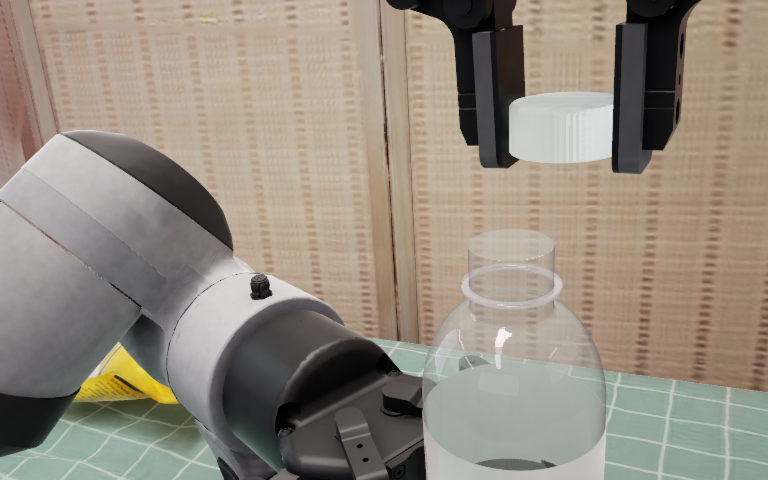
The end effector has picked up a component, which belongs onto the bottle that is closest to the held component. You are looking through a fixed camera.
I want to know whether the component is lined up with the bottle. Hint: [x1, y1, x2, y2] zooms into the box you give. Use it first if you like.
[420, 10, 750, 340]
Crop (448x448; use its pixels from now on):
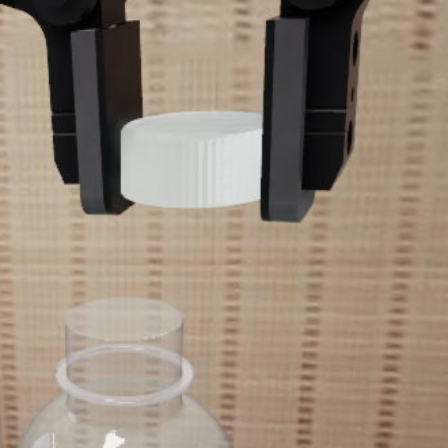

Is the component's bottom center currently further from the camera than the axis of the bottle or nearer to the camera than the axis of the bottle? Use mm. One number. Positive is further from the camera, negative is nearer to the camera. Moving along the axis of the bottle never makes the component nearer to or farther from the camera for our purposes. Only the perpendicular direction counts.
-5

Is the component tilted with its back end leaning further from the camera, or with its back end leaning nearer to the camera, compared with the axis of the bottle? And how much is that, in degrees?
Further, 1°

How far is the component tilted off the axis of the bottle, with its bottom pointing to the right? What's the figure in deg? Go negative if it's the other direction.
0
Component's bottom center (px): (196, 190)
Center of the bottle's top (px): (123, 317)
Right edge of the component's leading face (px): (275, 187)
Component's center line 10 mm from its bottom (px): (196, 141)
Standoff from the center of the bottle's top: 30 mm
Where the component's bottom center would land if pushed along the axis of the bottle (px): (194, 326)
